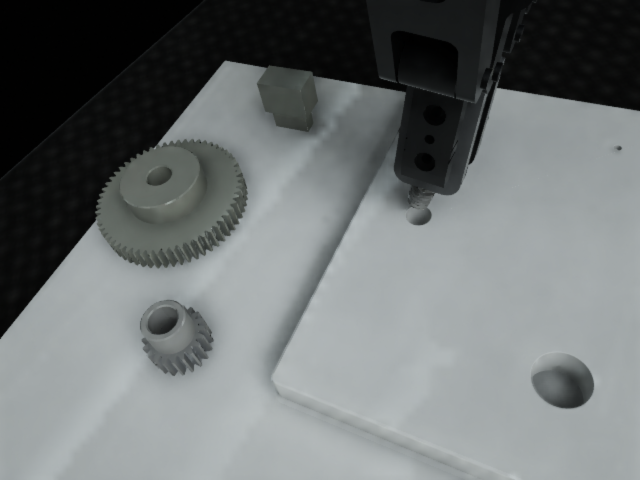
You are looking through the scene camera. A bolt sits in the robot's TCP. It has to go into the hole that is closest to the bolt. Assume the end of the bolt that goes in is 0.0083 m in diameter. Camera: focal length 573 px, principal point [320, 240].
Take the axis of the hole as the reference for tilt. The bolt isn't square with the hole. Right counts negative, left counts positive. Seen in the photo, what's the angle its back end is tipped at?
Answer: -22°
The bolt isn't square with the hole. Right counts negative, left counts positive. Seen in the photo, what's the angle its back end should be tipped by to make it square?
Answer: 22°
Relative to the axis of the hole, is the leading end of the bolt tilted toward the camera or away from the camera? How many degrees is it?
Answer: 7 degrees toward
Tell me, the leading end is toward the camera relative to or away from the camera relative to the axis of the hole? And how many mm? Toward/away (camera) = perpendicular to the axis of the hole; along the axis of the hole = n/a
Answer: 2.5 mm away
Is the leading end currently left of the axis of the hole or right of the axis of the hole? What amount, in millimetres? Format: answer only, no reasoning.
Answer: 0.5 mm left
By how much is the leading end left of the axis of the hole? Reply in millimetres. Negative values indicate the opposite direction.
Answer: 0.5
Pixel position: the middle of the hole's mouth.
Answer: [418, 215]
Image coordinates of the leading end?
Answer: [416, 202]
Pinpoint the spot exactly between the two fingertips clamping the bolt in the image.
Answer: [439, 149]
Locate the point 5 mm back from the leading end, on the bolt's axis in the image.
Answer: [422, 192]
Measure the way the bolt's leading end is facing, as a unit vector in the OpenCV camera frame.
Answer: [-0.24, 0.64, 0.73]
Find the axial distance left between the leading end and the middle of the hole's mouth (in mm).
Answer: 4.4
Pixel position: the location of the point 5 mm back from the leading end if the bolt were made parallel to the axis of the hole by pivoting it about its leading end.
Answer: [416, 192]
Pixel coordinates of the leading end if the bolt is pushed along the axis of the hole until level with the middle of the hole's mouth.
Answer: [417, 209]
